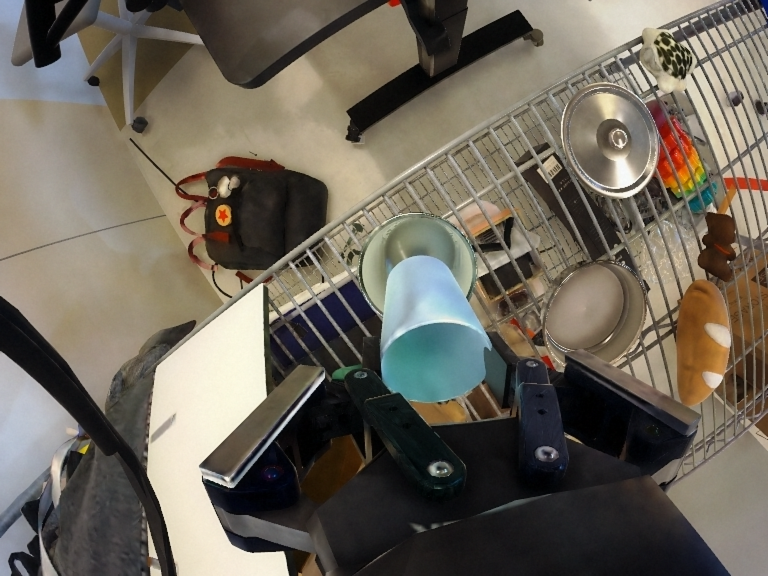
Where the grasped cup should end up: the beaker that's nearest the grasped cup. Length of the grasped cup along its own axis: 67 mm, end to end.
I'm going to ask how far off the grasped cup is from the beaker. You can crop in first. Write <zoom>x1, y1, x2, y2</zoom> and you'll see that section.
<zoom>270, 160, 530, 420</zoom>
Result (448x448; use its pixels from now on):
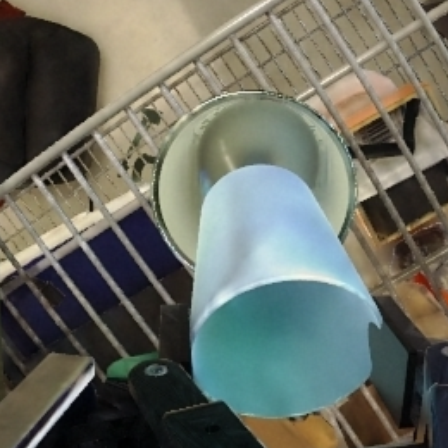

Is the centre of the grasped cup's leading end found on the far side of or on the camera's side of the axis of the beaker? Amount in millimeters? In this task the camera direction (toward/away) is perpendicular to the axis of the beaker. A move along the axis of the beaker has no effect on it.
far side, 4.2 mm

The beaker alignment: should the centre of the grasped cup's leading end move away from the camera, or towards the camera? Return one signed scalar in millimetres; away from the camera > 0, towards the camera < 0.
-4.2

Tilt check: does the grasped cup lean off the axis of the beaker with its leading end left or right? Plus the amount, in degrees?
left, 10 deg

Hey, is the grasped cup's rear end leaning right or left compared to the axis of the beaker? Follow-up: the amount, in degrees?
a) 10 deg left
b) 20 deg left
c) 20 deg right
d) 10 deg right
d

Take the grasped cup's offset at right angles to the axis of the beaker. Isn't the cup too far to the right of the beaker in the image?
Yes

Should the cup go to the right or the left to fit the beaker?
It should go to the left.

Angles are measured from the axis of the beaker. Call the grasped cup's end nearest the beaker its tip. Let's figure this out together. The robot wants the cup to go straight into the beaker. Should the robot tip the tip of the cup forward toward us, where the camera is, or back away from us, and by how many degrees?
Back away from us, 15 degrees.

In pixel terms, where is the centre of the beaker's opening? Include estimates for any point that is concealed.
[253, 195]

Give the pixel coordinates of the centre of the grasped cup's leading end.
[258, 213]

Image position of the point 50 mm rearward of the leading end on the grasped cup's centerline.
[279, 309]

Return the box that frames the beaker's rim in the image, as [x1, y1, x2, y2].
[153, 94, 353, 288]

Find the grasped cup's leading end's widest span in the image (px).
114 px

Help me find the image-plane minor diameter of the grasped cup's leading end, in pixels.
96 px

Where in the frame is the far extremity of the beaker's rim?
[242, 287]

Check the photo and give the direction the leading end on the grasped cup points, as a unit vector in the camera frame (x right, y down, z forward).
[-0.04, -0.54, 0.84]

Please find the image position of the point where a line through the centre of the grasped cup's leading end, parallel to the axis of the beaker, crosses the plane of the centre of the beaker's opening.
[258, 207]

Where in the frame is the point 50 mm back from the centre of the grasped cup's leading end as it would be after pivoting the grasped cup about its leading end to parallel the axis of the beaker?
[253, 266]

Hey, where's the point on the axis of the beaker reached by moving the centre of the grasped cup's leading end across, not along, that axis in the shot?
[252, 201]
